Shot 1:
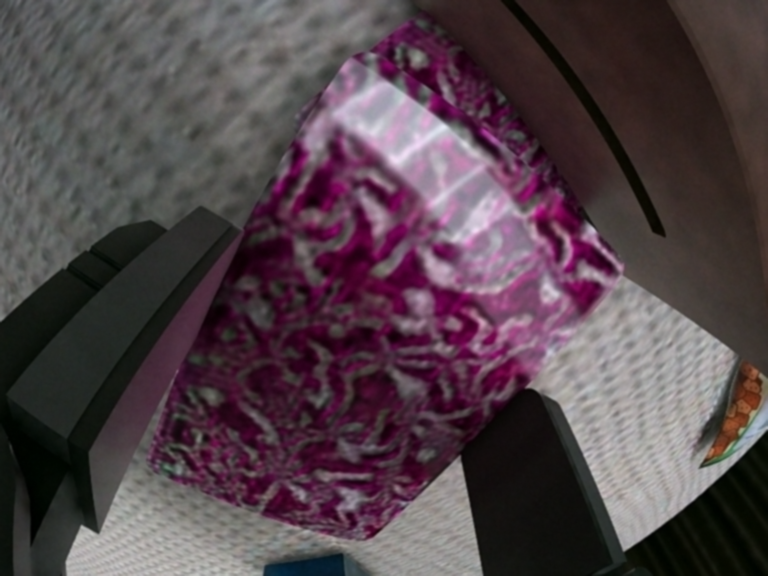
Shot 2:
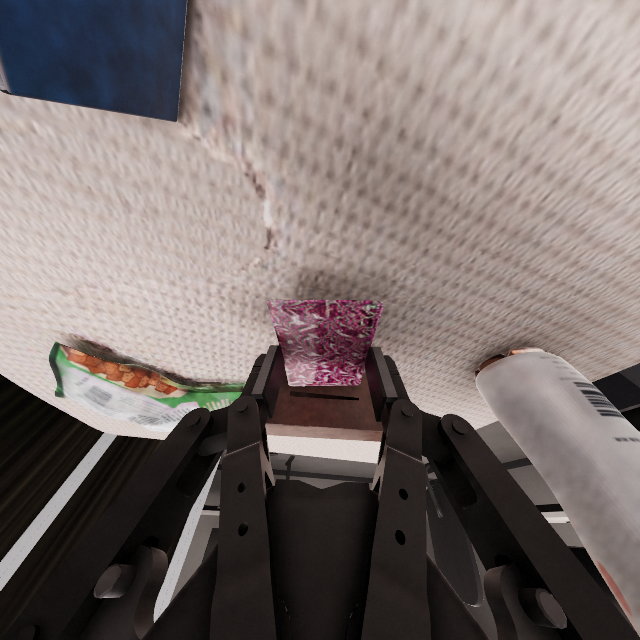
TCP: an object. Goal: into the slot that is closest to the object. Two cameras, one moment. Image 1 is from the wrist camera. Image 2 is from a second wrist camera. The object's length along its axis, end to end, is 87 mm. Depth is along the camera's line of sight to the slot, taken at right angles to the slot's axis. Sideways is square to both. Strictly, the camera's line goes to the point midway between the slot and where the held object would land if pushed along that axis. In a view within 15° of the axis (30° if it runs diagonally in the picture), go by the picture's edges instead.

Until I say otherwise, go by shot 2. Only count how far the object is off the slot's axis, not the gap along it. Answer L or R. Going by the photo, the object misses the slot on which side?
L
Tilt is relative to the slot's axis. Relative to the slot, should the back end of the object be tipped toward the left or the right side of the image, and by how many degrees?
Toward the right side, 10 degrees
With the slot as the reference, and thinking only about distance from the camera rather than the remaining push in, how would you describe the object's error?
Further from the camera than the target
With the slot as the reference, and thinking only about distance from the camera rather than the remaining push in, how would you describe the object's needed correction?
Closer to the camera
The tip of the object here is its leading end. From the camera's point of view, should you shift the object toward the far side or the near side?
The near side
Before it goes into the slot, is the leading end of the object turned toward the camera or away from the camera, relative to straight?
away
